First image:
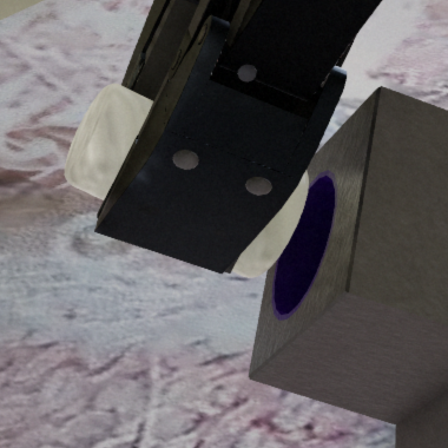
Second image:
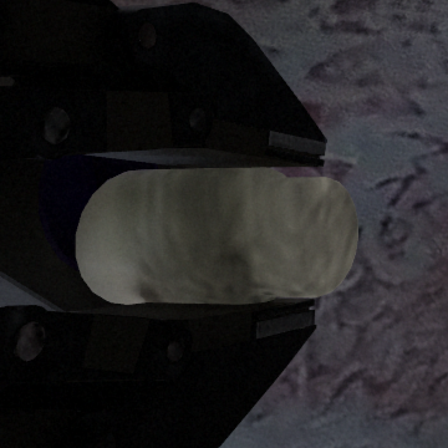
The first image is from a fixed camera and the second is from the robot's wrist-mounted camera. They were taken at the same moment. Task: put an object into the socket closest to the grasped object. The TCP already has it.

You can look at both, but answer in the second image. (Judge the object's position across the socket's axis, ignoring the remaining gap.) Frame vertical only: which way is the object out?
Toward the bottom

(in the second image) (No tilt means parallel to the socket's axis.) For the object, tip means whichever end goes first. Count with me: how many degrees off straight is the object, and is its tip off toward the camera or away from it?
7 degrees, away from the camera.

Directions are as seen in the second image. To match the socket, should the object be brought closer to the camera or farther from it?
Closer

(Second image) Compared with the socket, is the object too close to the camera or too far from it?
Too far
